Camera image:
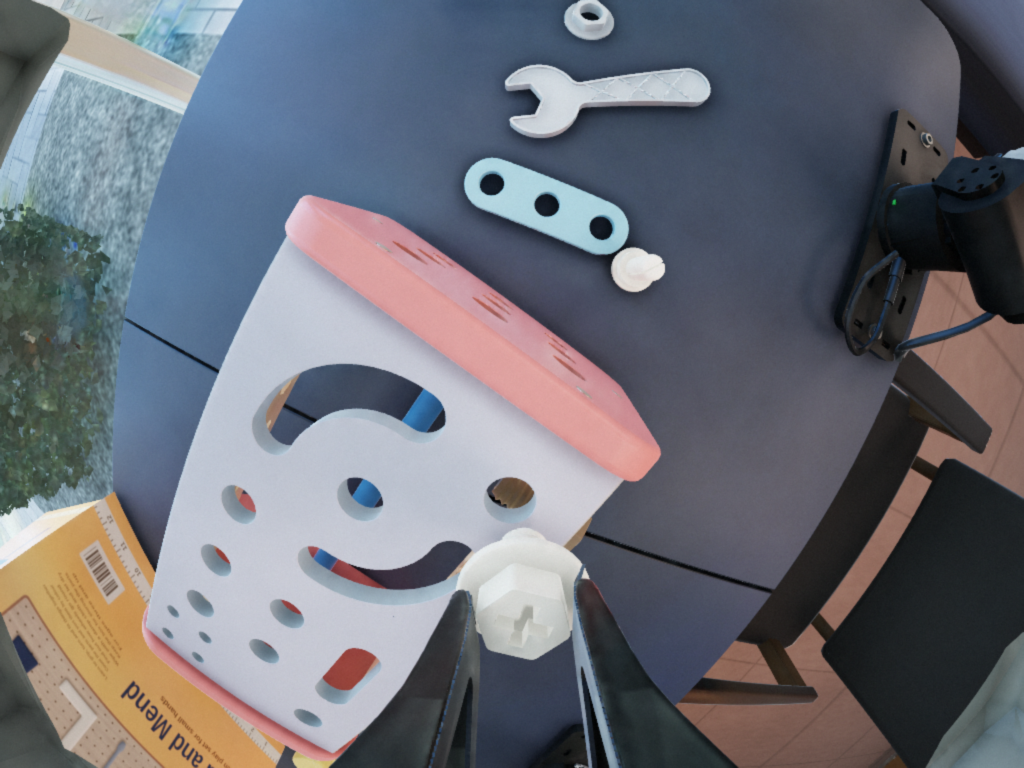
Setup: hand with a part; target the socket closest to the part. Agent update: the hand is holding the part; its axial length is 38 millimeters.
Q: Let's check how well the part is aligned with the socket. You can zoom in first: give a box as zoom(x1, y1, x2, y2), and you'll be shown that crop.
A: zoom(360, 410, 640, 690)
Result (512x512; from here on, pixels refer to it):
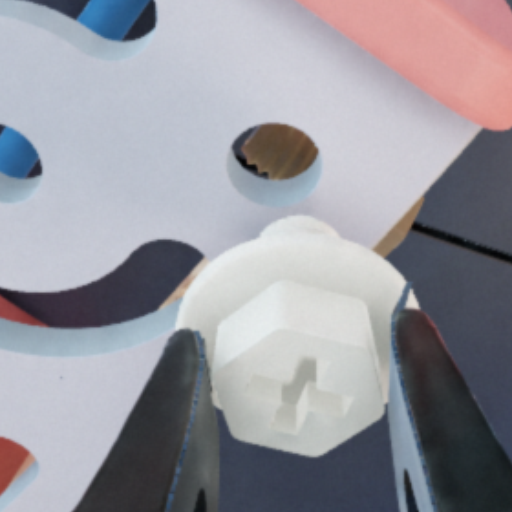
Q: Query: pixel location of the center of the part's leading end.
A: (297, 246)
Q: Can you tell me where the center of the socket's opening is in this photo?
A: (273, 166)
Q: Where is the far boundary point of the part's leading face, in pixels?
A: (294, 279)
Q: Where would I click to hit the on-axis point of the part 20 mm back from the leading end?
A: (296, 316)
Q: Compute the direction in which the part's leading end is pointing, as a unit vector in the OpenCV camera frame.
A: [0.02, -0.17, 0.99]
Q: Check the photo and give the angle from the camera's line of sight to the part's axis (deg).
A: 30.1
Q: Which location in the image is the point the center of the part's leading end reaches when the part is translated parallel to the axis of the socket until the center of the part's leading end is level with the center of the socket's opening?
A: (297, 228)
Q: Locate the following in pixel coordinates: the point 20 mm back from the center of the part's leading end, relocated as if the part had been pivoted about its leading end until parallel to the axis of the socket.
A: (294, 322)
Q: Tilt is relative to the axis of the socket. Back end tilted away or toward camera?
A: toward
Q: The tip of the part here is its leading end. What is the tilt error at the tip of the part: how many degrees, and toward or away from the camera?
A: 3.3° away from the camera
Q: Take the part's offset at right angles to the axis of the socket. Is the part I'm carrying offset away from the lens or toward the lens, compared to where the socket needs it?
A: It's offset away from the lens.
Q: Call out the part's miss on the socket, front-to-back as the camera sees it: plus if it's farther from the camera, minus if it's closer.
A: +11.8 mm
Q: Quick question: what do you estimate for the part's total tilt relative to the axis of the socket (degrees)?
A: 3.3
